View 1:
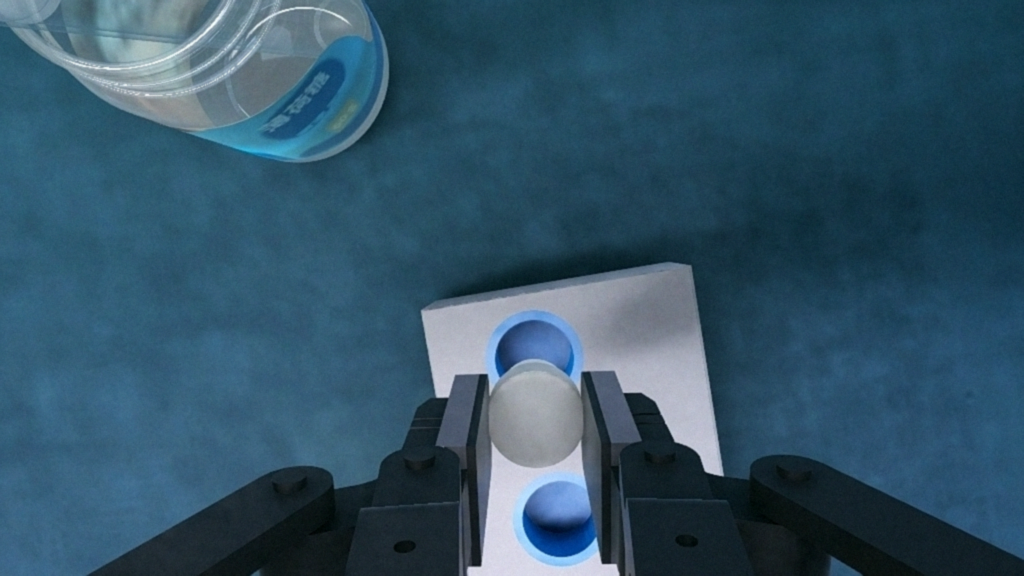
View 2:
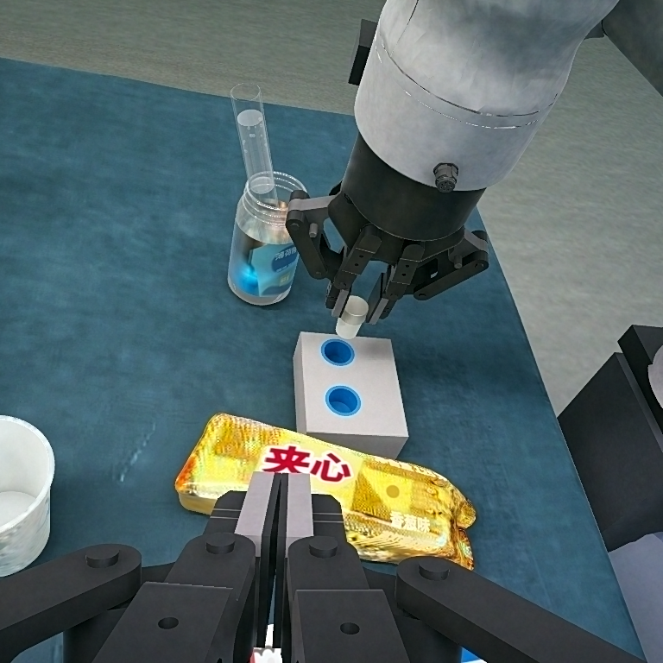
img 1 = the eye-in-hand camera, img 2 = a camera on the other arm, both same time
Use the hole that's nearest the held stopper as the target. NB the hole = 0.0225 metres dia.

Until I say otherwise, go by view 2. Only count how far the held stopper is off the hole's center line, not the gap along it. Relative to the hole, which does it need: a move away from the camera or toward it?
away
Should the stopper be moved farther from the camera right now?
Yes
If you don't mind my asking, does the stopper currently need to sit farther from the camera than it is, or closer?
farther
